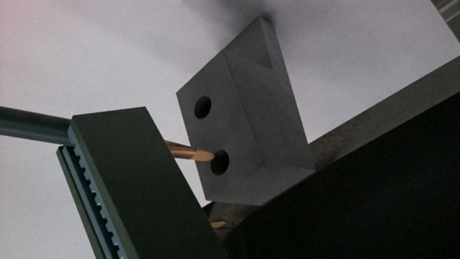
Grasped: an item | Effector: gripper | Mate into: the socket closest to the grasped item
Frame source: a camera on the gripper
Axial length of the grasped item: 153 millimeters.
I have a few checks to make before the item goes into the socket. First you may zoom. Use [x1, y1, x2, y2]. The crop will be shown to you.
[130, 110, 230, 210]
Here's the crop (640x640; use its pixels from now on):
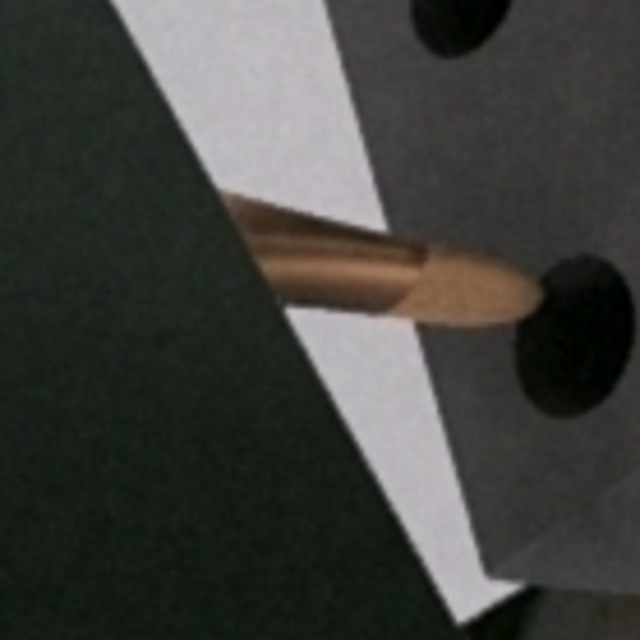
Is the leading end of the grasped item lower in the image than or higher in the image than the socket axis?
Higher
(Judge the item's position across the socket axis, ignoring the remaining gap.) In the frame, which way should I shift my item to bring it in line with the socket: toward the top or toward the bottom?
bottom
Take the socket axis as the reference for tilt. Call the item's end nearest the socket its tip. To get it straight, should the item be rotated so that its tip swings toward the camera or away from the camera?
Away from the camera
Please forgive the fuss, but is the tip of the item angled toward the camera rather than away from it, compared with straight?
Yes
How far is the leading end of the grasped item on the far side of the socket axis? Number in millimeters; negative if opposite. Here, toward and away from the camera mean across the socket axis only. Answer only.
2.0
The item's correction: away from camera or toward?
Toward the camera.
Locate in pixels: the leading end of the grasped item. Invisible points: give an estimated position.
[537, 303]
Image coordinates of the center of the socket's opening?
[573, 336]
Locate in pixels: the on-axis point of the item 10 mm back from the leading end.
[375, 274]
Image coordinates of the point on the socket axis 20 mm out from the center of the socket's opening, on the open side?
[290, 286]
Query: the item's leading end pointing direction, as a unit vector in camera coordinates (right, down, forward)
[0.85, 0.18, 0.50]
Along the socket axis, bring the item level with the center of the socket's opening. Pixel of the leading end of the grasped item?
[553, 306]
